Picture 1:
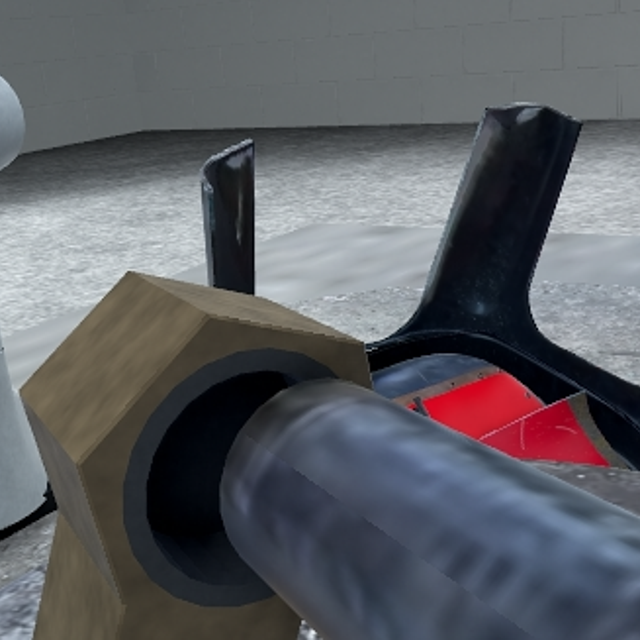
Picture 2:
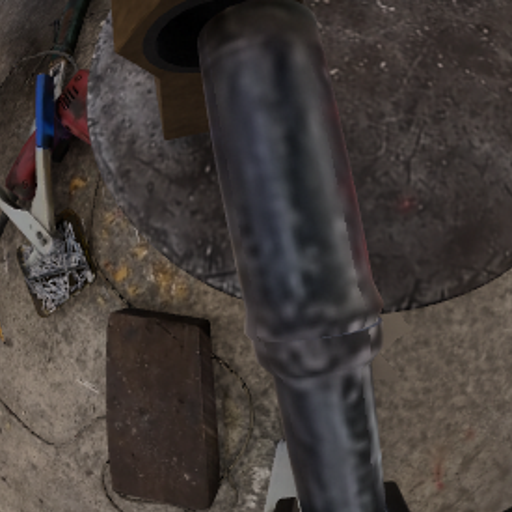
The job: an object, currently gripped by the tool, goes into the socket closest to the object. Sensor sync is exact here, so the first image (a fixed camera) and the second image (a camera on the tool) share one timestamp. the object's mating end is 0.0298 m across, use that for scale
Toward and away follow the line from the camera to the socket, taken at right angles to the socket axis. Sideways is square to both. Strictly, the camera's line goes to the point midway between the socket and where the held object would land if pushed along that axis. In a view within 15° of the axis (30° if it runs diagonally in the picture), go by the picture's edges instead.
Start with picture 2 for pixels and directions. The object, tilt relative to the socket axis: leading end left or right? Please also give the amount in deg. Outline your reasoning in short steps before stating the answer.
Leading end at (257,34)
50 mm back along its center line: (295,219)
If it were straight, that would be at (299,219)
The difference has a component of 4.0 px left
At about 4.44 px/mm, that's 4.0 / 4.44 = 0.9 mm
Its tail end leans asin(0.9 / 50) = 1° that way, so its leading end points right
Final answer: 1 deg right
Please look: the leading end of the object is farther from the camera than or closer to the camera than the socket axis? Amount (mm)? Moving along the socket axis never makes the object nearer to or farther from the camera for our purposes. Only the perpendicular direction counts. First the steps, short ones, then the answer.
Picture 2: leading end at (257,34), socket at (218,36)
Picture 1: leading end at (315,480), socket at (253,479)
Let g be the gap along the axis, d the offset away from picture 2's camera, and s the offset to the right in picture 2
s ≈ 9.2 mm
In picture 2 it looks 1.6 mm out along the axis: 0.84 g + 0.55 d - 0.03 s = 1.6
In picture 1 it looks -5.6 mm across the axis (down is positive): 0.69 d - 0.73 s = -5.6
Solving: g = 1.2 mm, d = 1.6 mm
Final answer: 1.6 mm farther
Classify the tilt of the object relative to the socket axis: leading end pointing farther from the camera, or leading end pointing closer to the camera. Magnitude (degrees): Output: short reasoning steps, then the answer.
If it were straight, the object would be seen about 58° from end-on
It's seen about 55° from end-on
Its tail end leans 58 - 55 = 3° closer to the camera, so its leading end points farther from the camera
Final answer: 3 deg farther
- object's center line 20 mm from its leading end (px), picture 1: (387,528)
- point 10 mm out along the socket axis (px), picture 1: (284,505)
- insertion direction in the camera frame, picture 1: [-0.52, -0.18, 0.83]
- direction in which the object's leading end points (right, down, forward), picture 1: [-0.51, -0.14, 0.85]
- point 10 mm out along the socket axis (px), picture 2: (224,68)
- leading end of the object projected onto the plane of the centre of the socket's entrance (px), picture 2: (256,30)
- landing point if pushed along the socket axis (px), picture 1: (312,477)
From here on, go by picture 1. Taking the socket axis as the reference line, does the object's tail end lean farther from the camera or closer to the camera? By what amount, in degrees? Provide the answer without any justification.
2 deg closer
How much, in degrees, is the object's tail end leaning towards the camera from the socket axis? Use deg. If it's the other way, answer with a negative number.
2
